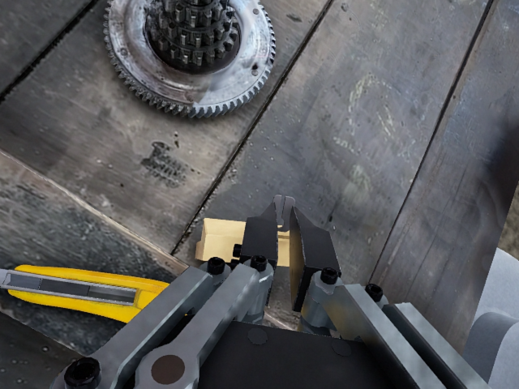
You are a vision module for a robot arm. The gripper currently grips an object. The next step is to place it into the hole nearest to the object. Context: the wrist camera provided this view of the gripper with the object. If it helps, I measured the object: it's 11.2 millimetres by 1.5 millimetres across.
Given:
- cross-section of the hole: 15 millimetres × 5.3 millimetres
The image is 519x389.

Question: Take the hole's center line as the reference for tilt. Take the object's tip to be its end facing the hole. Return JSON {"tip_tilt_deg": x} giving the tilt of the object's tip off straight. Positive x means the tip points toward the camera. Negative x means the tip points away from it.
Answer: {"tip_tilt_deg": -4}
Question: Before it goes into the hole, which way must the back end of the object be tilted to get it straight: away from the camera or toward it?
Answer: The back end must be tilted 4° away from the camera.
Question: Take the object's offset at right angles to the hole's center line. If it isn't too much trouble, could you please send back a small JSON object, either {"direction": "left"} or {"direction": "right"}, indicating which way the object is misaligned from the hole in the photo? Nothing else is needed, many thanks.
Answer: {"direction": "left"}
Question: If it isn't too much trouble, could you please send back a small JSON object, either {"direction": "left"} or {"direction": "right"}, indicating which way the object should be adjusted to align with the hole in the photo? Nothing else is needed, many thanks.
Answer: {"direction": "right"}
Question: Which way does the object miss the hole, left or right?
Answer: left
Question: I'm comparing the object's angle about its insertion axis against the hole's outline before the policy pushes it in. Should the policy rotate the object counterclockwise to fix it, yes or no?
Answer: Yes.
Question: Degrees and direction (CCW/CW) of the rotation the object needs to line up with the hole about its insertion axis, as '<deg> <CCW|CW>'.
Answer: 12 CCW
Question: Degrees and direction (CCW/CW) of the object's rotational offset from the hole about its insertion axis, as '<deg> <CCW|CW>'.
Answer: 12 CW
